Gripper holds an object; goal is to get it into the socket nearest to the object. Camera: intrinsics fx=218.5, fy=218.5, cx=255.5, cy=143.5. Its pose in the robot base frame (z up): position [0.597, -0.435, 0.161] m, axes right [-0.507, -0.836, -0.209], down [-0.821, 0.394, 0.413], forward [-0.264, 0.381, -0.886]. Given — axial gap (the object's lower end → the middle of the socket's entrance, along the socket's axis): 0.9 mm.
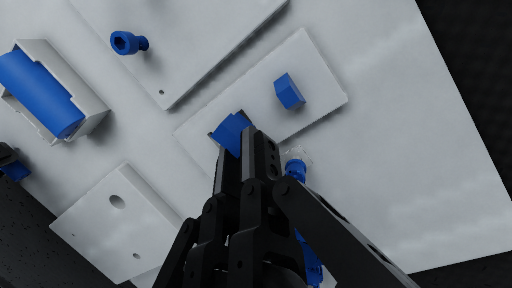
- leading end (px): [243, 123]
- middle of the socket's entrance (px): [244, 123]
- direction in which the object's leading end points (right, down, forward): [0.28, -0.49, 0.83]
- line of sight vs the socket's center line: 25°
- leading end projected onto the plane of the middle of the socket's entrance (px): [243, 122]
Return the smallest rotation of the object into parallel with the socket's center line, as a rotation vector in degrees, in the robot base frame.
[6, 2, 0]
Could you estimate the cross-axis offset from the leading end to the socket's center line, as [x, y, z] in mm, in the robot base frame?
[-0.6, -0.3, 0.0]
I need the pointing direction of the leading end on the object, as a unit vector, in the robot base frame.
[0.04, -0.11, -0.99]
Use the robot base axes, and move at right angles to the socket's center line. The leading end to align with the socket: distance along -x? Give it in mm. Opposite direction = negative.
0.6
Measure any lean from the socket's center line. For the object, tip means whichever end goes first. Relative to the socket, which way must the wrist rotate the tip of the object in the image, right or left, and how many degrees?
Left, 4 degrees
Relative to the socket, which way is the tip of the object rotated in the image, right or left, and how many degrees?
Right, 4 degrees
